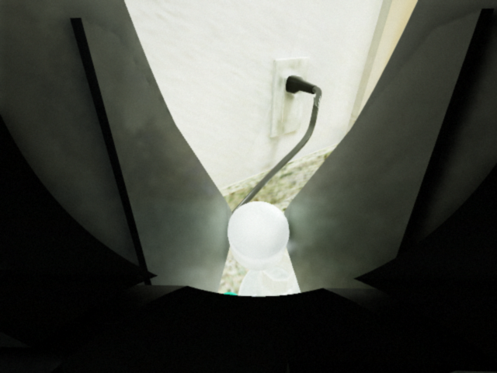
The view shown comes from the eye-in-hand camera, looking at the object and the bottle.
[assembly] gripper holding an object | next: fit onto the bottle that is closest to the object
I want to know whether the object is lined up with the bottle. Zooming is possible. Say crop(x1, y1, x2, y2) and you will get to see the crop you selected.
crop(160, 160, 350, 350)
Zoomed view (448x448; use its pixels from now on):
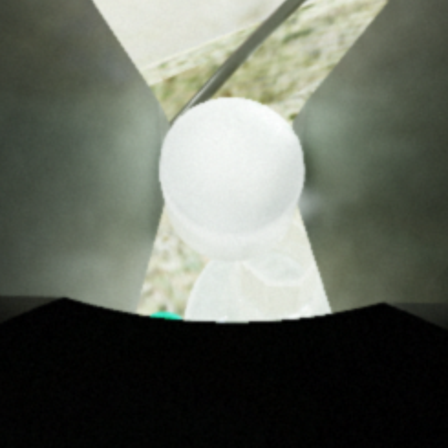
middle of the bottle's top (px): [278, 248]
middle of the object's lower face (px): [230, 193]
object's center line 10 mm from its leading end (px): [230, 176]
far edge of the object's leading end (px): [237, 135]
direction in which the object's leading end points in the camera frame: [0.02, 0.59, 0.81]
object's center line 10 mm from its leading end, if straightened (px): [230, 163]
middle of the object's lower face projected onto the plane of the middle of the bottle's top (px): [228, 282]

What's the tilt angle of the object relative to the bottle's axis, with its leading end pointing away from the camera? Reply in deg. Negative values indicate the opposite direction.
+18

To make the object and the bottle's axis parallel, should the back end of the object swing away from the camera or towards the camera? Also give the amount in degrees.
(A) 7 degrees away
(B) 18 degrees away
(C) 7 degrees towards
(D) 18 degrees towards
B

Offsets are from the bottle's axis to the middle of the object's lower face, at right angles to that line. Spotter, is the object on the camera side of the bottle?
Yes
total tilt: 18 degrees
